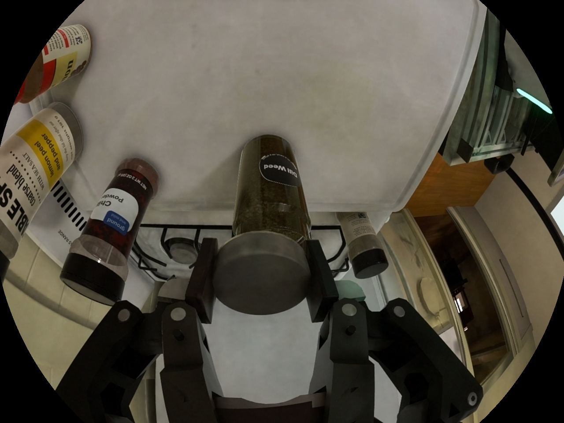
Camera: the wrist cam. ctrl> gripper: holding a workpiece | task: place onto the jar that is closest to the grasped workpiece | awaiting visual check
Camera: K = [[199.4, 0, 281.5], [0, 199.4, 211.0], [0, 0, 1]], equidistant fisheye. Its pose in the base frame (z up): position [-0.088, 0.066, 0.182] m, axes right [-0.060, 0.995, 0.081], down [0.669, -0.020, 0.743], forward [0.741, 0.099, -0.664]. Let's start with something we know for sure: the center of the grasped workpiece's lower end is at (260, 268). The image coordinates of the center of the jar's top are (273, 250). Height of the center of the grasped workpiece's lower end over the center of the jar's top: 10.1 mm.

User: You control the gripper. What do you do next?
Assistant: Tilt the workpiece's tail end 18° away from the camera, pivoting on its leading end. Shift the workpiece 7 mm right. Then guide it straight on.

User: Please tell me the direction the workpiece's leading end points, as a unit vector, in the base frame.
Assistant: [0.32, -0.01, -0.95]

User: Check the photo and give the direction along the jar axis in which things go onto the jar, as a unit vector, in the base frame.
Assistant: [0.00, 0.00, -1.00]

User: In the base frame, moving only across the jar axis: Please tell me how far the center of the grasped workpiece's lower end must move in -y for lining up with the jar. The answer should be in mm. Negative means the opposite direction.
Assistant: -7

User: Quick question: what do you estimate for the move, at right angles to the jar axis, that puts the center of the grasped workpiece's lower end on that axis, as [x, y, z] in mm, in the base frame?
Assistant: [0.0, 6.6, 0.0]
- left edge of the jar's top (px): (234, 251)
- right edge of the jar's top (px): (311, 248)
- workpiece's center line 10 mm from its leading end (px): (261, 284)
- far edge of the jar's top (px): (273, 267)
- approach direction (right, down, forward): [-0.08, -0.74, 0.66]
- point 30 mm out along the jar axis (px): (277, 307)
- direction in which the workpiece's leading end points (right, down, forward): [-0.10, -0.49, 0.86]
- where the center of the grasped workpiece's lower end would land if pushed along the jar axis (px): (260, 250)
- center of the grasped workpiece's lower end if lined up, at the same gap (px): (274, 267)
